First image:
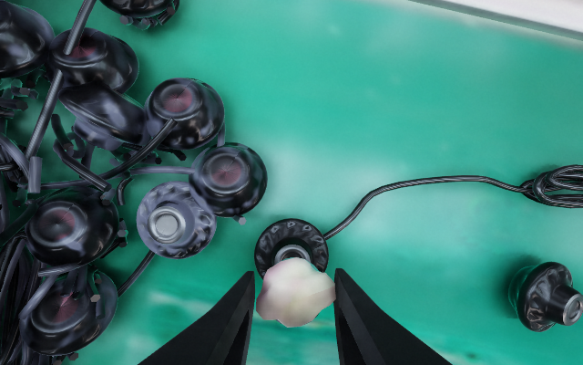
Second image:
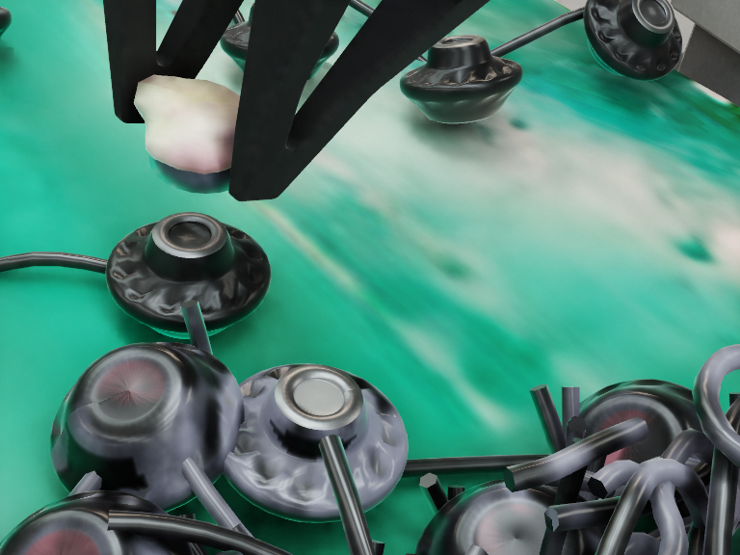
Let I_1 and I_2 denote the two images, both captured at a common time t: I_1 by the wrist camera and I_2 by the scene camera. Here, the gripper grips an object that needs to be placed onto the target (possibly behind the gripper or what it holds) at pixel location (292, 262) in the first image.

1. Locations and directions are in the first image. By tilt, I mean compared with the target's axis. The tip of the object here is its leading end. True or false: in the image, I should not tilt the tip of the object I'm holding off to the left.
False
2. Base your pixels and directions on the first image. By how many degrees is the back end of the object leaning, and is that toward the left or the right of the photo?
3°, toward the left.
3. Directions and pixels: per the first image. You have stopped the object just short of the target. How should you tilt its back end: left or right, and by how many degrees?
Right, 3°
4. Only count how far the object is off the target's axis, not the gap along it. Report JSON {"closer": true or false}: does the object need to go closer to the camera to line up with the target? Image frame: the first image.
{"closer": true}
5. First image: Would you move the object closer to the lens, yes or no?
Yes
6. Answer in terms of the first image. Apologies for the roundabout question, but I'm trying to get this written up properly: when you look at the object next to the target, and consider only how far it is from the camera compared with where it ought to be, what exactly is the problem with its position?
It's too far from the camera
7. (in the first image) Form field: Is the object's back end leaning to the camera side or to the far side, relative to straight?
The back end leans 4° to the camera side.
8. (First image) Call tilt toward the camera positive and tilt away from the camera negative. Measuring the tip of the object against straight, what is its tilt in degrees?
-4°
